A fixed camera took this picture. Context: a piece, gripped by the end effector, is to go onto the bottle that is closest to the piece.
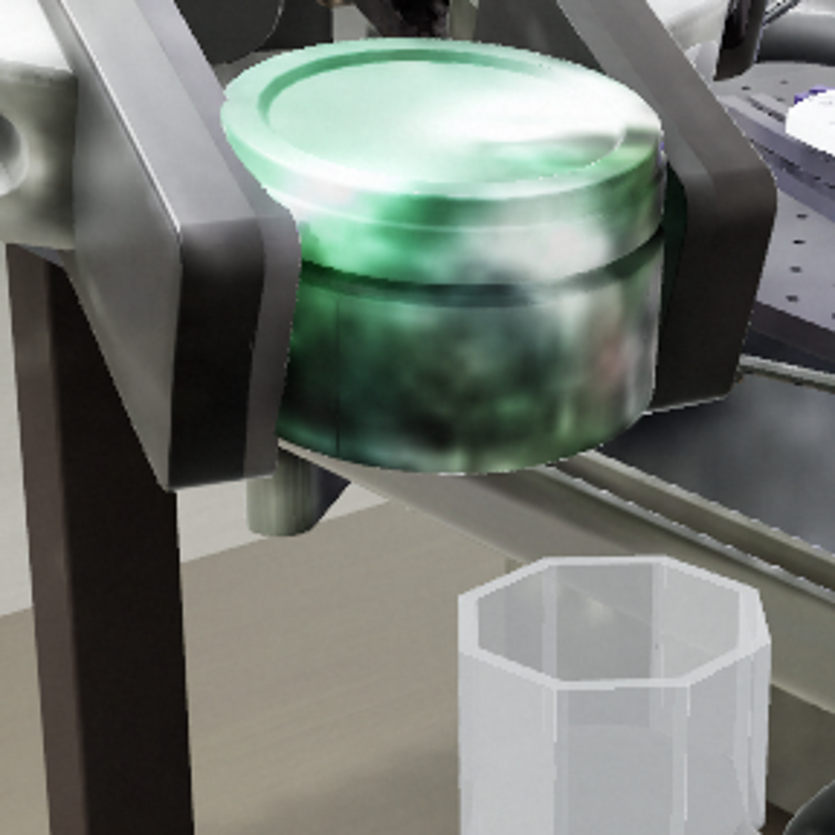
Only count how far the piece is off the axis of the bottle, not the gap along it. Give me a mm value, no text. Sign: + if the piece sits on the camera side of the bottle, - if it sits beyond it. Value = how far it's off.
6
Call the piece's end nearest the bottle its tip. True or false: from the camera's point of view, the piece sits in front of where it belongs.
True
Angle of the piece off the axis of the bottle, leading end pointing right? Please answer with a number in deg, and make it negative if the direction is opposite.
-3
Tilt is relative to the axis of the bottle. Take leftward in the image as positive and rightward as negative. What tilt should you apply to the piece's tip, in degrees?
-3°
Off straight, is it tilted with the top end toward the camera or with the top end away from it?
Top toward
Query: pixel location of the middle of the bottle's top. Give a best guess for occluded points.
(612, 618)
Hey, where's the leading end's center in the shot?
(438, 371)
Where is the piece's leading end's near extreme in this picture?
(430, 476)
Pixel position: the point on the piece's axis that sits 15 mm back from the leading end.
(446, 177)
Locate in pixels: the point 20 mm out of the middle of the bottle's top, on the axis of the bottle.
(615, 377)
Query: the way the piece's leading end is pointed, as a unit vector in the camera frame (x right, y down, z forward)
[-0.14, 0.88, 0.45]
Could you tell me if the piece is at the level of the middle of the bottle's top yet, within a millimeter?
No
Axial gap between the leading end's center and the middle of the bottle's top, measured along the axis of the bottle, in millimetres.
23 mm
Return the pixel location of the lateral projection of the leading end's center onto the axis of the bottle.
(616, 343)
